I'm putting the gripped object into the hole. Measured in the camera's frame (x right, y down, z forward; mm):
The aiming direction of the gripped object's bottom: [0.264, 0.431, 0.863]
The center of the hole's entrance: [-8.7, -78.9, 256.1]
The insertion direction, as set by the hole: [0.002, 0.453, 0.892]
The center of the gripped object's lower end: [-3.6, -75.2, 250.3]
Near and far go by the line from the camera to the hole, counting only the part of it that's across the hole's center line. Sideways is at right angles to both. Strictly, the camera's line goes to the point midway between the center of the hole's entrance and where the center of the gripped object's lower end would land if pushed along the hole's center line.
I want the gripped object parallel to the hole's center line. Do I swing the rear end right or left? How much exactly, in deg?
right, 15°

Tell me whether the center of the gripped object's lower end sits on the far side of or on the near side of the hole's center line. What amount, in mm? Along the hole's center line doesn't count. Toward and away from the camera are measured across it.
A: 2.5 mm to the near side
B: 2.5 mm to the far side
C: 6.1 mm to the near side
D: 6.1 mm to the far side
C

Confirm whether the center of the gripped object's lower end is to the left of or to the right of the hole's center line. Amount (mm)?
right, 4.8 mm
